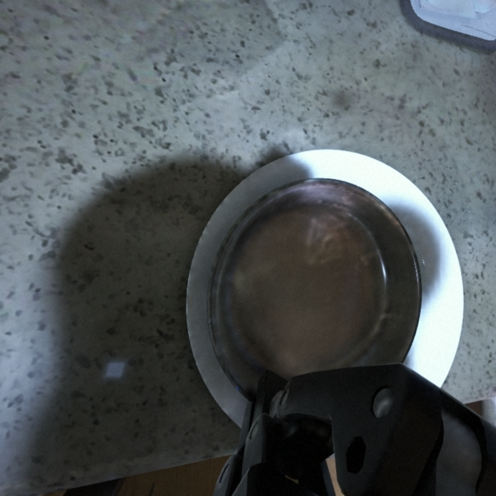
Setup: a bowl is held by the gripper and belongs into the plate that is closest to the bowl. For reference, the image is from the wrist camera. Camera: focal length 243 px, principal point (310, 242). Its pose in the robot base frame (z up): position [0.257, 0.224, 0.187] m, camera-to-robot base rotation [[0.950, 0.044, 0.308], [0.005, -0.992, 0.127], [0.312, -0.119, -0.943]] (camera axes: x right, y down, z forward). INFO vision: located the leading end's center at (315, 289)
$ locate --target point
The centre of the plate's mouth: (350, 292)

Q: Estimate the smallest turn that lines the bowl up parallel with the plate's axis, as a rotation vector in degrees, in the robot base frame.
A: [-3, -5, 0]

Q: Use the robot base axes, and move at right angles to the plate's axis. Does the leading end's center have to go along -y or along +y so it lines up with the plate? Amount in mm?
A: -y, 4 mm

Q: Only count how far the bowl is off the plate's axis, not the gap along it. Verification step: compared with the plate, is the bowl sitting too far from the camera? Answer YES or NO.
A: NO

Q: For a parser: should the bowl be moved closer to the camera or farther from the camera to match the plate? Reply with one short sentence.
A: It should be moved farther from the camera.

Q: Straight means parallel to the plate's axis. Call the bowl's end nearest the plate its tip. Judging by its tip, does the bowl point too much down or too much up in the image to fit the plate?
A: up

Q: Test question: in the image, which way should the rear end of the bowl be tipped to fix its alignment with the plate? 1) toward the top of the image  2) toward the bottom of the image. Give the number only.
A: 1

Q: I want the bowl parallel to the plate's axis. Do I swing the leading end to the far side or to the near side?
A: far side

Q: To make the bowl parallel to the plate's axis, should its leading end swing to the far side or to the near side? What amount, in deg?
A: far side, 5.7°

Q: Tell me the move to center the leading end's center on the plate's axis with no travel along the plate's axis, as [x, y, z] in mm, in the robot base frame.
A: [32.0, -3.6, 0.0]

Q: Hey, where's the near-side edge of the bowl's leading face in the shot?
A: (227, 274)

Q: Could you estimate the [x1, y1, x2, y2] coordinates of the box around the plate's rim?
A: [196, 157, 458, 449]

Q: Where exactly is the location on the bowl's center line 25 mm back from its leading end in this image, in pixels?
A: (333, 294)

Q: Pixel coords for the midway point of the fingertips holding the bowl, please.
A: (275, 391)

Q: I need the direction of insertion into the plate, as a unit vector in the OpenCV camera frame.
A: [-0.31, 0.12, 0.94]

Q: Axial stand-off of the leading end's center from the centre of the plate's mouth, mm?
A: 11 mm

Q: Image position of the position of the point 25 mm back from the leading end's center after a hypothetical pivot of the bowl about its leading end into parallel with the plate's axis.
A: (330, 291)

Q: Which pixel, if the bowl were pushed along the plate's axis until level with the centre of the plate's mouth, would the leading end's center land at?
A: (310, 288)
